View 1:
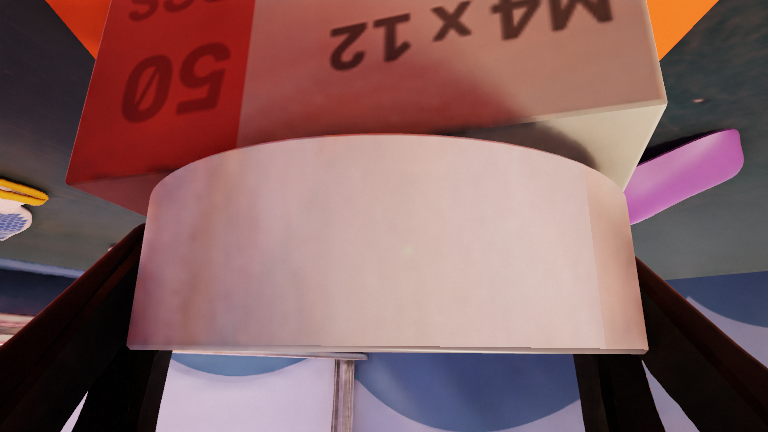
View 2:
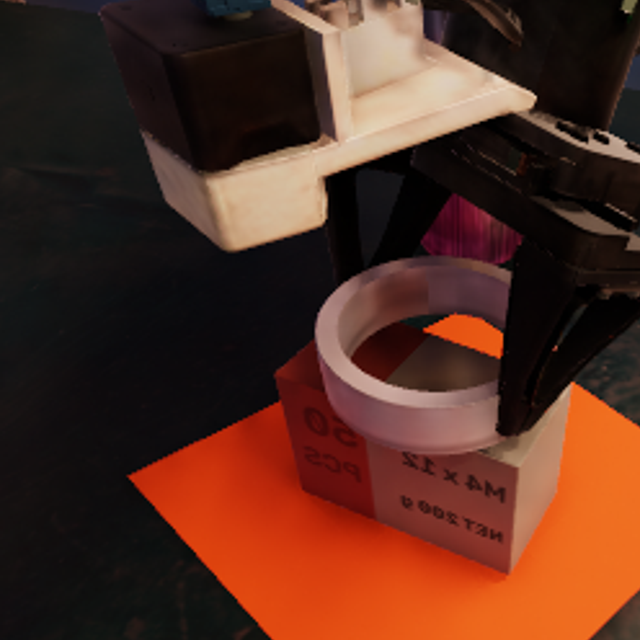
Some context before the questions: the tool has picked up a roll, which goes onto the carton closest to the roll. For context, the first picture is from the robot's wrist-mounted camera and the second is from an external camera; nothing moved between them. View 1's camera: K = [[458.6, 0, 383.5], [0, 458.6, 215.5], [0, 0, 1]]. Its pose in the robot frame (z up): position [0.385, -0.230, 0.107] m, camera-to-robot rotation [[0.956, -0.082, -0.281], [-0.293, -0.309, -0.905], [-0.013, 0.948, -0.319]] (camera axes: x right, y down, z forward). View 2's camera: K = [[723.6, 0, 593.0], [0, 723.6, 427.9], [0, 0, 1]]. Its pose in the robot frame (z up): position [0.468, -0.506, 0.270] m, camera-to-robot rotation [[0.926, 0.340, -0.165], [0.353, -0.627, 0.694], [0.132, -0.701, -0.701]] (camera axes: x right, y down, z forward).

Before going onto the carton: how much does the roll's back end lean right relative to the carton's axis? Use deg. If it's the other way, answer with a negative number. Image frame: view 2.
-1.5
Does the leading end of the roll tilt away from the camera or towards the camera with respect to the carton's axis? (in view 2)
Away
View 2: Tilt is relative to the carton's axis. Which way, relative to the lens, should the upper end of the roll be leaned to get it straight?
Away from the lens
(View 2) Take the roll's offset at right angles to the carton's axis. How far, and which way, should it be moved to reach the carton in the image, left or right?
5.6 mm left
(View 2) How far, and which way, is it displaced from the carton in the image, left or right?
5.6 mm right
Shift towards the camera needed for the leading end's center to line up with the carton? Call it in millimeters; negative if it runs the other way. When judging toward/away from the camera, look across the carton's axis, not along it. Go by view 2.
-2.8
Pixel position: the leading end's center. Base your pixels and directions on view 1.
(387, 228)
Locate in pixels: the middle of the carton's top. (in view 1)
(360, 205)
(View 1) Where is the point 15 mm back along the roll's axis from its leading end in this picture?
(386, 303)
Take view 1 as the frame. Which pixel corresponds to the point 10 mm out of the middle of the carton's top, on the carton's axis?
(358, 251)
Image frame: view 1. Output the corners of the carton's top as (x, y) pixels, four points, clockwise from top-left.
(58, 184), (673, 102), (610, 223), (224, 250)
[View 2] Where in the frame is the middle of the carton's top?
(427, 378)
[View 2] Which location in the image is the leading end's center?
(442, 371)
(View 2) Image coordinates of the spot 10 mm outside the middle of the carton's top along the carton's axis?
(427, 358)
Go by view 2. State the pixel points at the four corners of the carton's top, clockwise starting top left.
(271, 373), (352, 303), (573, 382), (519, 468)
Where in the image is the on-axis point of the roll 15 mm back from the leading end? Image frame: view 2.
(440, 342)
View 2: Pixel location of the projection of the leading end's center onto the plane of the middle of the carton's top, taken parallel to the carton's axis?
(442, 382)
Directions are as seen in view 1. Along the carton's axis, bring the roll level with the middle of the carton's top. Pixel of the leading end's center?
(387, 202)
